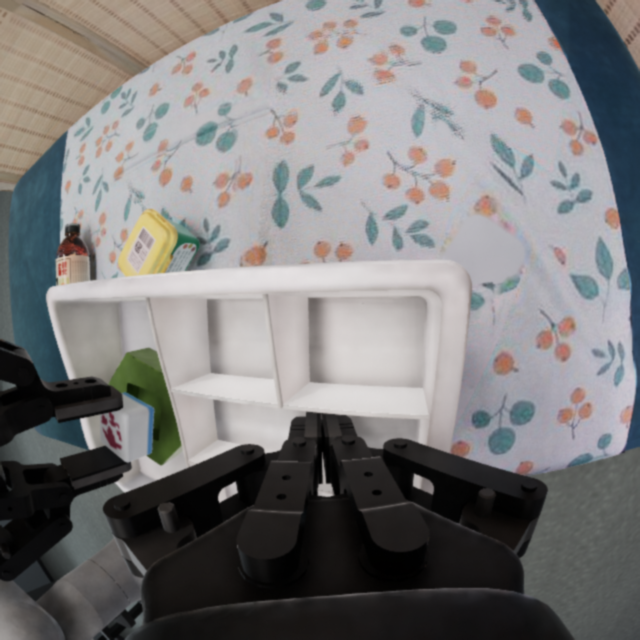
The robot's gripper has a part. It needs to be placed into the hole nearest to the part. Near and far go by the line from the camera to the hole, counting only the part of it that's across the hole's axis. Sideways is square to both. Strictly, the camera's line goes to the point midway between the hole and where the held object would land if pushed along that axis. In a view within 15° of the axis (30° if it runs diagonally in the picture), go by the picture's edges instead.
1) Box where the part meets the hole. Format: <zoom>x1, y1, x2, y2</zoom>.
<zoom>90, 350, 220, 480</zoom>
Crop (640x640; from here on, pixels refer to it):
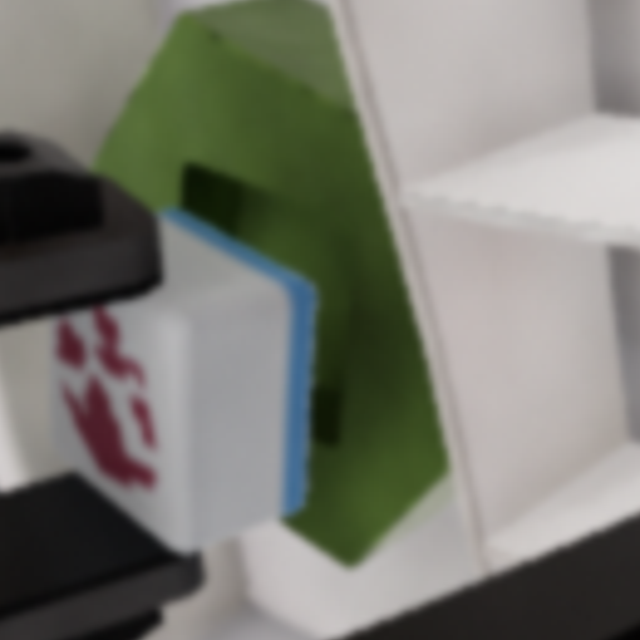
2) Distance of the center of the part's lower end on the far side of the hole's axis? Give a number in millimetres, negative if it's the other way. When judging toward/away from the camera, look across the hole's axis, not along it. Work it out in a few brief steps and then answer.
Leading end at x=239, y=353, hole at x=254, y=303
Gap along the axis ≈ 12.0 mm
Pushed straight in, it lands at x=309, y=321
Its miss has a component of 42.4 px toward the camera
Scale that way ≈ 4.79 px/mm
Offset = 42.4 / 4.79 = 8.9 mm
Answer: -8.9
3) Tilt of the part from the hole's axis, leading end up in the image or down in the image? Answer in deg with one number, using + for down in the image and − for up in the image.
6
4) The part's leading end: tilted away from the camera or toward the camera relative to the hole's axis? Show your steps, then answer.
If it were straight, the part would be seen about 54° from end-on
It's seen about 61° from end-on
Its back end leans 61 - 54 = 7° away from the camera, so its leading end points toward the camera
Answer: toward
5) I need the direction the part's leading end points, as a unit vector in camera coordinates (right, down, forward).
[0.43, -0.04, 0.90]
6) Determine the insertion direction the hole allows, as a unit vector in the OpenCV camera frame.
[0.28, -0.09, 0.95]
